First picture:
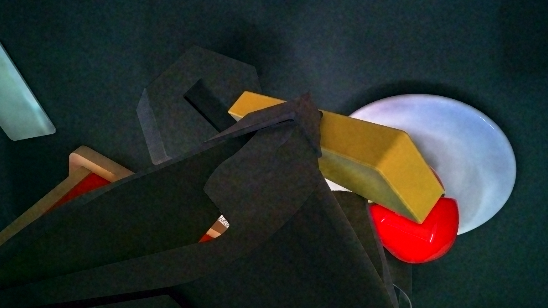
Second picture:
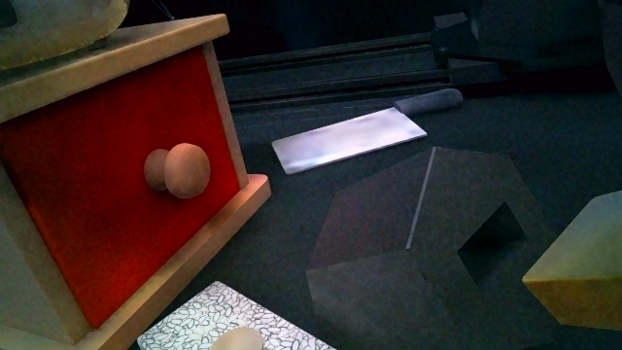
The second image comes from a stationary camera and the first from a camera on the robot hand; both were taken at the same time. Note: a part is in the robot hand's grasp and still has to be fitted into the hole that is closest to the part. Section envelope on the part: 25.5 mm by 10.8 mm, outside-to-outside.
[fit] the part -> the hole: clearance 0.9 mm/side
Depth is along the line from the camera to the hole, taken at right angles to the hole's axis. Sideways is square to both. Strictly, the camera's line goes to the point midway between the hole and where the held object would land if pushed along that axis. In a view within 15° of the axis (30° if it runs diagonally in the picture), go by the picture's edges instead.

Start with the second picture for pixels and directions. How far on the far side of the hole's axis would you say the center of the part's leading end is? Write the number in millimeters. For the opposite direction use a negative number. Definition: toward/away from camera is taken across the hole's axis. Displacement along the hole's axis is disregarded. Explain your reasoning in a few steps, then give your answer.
The second picture: leading end at (576, 258), hole at (494, 244)
The first picture: leading end at (256, 121), hole at (213, 108)
Let g be the gap along the axis, d the offset away from the second picture's camera, and s the offset downward in the second picture
s ≈ 5.8 mm
In the second picture it looks 13.9 mm out along the axis: 0.8 g + 0.6 d - 0.02 s = 13.9
In the first picture it looks 14.1 mm across the axis (down is positive): -0.95 d + 0.32 s = 14.1
Solving: g = 27.2 mm, d = -12.9 mm
So: -12.9

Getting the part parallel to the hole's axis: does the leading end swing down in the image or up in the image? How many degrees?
1° down

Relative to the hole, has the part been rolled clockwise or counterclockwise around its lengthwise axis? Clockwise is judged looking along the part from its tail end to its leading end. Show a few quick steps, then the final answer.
Across its leading end, its midline runs from (556, 237) to (595, 279)
Matched to the hole, that would run from (558, 235) to (593, 281)
So it's rolled about 7° counterclockwise
So: Counterclockwise

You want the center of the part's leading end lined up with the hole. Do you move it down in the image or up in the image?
Up

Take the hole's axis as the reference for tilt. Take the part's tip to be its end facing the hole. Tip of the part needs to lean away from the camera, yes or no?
No

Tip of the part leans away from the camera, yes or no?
Yes
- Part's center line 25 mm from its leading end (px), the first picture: (290, 134)
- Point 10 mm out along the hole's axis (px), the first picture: (219, 104)
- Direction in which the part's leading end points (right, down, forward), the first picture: [-0.52, -0.26, 0.81]
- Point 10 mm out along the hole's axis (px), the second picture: (528, 238)
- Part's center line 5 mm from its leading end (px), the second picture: (595, 256)
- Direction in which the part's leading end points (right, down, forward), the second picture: [-0.15, 0.25, 0.96]
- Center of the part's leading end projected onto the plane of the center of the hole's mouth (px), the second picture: (467, 272)
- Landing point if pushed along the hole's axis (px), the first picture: (234, 131)

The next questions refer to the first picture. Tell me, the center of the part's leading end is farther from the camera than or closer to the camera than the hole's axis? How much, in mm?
3.0 mm farther
